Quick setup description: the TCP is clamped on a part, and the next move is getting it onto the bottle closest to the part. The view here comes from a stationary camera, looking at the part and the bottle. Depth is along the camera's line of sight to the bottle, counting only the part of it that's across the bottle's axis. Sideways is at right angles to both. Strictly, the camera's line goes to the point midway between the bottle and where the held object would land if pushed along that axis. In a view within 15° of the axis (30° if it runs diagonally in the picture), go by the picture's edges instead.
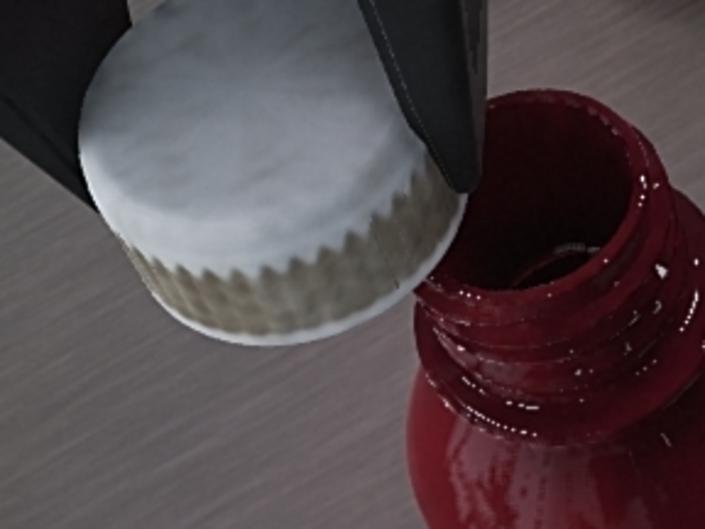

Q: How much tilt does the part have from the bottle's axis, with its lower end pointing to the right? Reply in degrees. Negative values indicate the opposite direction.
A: -5
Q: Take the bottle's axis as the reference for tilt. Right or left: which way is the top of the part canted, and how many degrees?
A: Right, 5 degrees
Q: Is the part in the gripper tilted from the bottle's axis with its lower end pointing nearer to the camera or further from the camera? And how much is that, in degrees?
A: nearer, 1°
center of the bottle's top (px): [520, 190]
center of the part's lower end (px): [301, 201]
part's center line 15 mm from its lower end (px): [246, 87]
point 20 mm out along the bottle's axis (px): [459, 56]
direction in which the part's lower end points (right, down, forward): [0.17, 0.53, 0.83]
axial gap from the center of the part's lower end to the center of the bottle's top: 1.15 cm
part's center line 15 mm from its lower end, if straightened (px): [232, 98]
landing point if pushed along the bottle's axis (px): [346, 268]
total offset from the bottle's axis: 1.79 cm
